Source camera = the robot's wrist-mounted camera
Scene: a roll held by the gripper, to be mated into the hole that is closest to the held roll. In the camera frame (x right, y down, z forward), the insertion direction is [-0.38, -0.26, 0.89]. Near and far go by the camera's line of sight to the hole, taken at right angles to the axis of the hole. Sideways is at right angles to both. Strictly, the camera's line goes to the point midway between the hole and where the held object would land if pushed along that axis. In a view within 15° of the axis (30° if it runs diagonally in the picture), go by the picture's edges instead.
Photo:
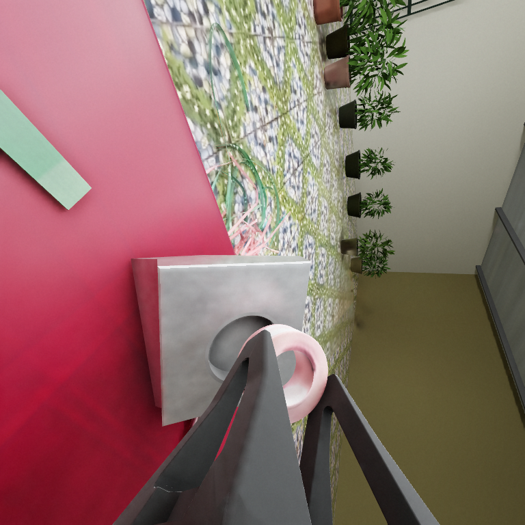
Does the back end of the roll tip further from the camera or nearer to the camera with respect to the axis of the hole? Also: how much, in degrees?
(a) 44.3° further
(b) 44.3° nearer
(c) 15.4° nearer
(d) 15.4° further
c
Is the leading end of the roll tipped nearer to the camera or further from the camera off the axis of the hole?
Further
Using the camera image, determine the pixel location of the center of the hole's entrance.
(246, 350)
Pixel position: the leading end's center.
(274, 364)
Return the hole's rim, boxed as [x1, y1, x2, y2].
[208, 315, 280, 383]
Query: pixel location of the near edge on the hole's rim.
(228, 323)
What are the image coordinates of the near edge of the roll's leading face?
(253, 333)
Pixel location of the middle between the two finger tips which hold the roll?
(294, 358)
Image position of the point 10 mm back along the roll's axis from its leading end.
(282, 371)
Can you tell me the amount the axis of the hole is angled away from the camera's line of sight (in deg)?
39.4°
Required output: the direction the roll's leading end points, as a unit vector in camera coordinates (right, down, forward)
[-0.36, 0.03, 0.93]
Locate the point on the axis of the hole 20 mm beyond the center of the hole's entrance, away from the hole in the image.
(258, 371)
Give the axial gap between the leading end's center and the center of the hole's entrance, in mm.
20.8 mm
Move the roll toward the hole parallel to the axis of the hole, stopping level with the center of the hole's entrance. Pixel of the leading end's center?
(260, 344)
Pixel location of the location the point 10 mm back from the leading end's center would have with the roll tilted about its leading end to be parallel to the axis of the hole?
(282, 376)
